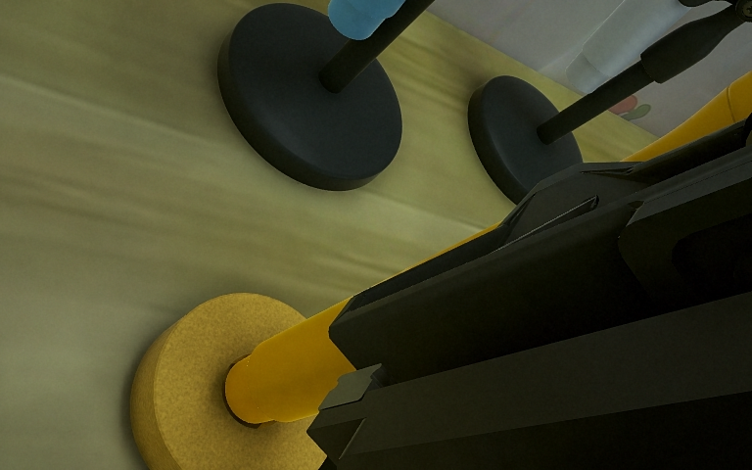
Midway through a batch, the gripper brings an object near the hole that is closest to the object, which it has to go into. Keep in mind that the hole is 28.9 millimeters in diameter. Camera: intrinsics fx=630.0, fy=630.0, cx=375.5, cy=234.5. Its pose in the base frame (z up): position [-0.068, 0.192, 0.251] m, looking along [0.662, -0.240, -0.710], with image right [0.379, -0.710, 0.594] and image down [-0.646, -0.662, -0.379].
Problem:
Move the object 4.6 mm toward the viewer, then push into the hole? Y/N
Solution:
No. That move goes the wrong way. Swing the object's back end 7° toward the viewer, pivoting on its leading end. Move the object 4.6 mm away from the viewer. Then push it straight in.
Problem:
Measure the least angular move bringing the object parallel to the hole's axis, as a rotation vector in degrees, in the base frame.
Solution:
[-5, -5, 0]
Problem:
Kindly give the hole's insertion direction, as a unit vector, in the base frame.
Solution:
[0.00, 0.00, -1.00]
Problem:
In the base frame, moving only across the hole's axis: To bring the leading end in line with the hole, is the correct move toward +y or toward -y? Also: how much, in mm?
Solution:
-y, 2.8 mm
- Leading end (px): (252, 391)
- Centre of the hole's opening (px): (256, 390)
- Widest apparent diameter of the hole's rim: 75 px
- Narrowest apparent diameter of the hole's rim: 67 px
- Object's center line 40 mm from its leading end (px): (319, 364)
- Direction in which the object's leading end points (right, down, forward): [-0.69, 0.38, 0.62]
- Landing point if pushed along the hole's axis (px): (246, 393)
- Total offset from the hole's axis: 4.6 mm
